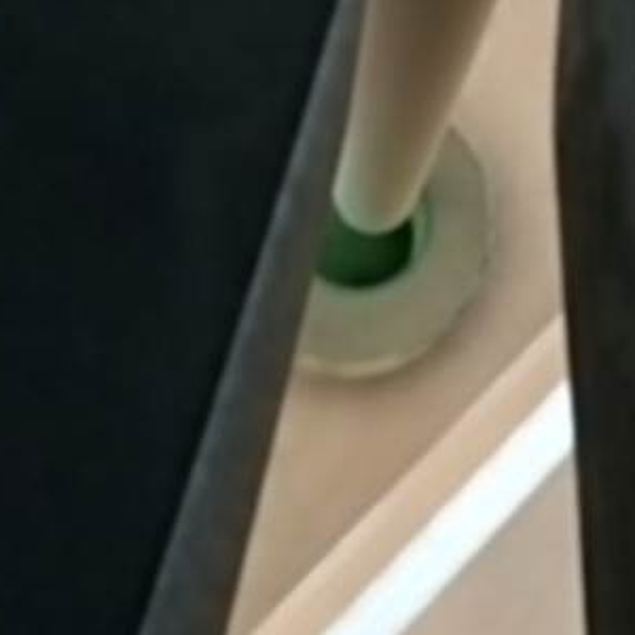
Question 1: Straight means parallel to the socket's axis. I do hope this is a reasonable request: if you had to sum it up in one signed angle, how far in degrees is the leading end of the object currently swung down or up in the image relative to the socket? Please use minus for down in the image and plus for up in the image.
-2°
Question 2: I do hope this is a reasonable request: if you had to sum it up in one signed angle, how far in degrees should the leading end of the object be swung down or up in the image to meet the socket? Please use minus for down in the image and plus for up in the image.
+2°
